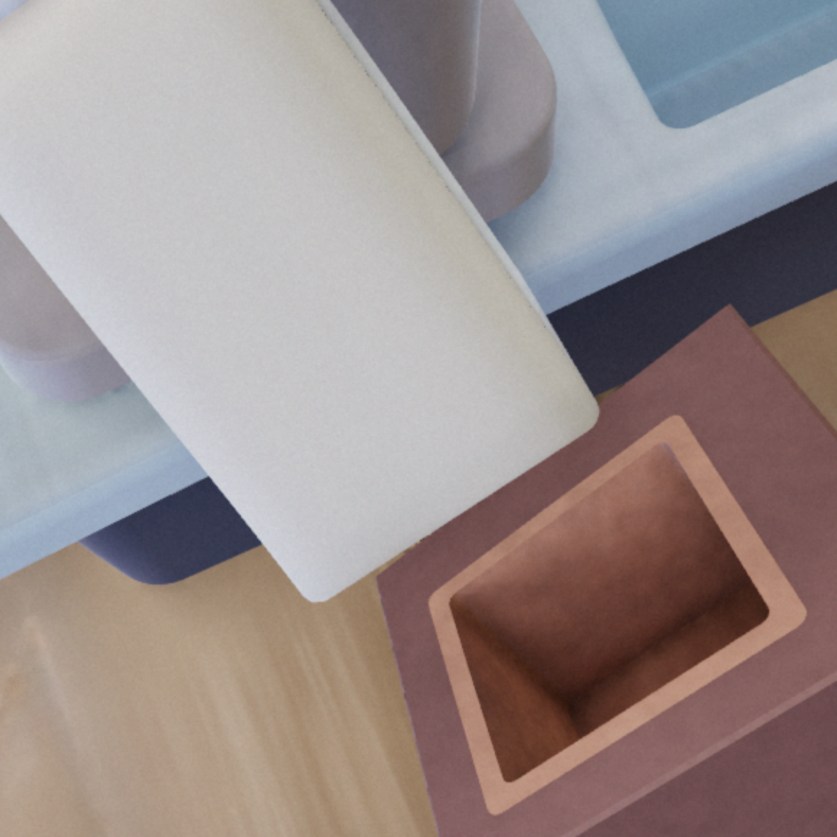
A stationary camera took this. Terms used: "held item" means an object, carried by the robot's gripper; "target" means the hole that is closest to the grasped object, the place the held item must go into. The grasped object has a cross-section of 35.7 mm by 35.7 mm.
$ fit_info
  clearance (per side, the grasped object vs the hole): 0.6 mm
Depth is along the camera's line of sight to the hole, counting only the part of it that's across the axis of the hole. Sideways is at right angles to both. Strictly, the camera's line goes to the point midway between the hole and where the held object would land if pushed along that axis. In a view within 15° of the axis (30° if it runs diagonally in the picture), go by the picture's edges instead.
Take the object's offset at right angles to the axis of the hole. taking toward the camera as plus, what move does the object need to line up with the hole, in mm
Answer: +4.1 mm
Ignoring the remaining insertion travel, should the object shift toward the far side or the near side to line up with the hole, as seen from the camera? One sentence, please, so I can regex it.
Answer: It should shift toward the near side.
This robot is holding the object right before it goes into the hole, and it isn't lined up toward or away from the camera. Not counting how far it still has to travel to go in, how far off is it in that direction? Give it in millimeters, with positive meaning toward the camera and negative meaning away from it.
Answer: -4.1 mm
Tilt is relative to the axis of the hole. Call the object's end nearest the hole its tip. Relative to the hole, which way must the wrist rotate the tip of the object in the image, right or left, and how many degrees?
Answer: Right, 7 degrees
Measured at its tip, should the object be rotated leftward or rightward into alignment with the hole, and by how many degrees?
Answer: Rightward, 7°
